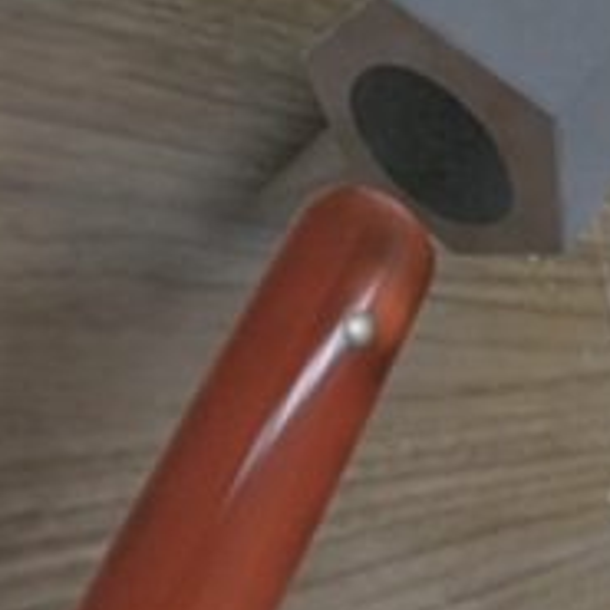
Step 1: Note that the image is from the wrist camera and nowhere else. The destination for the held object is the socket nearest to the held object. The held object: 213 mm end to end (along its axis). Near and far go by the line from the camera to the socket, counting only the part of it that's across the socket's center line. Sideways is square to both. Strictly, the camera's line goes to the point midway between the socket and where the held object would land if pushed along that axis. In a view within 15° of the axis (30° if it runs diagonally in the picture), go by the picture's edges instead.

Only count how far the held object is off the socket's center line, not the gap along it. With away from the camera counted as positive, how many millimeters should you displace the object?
-2.4 mm
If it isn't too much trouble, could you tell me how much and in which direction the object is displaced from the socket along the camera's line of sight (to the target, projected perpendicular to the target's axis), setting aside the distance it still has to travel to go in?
2.4 mm away from the camera
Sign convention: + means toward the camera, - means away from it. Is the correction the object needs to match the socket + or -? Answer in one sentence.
The correction is +.
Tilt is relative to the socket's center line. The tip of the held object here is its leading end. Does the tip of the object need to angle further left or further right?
Further right
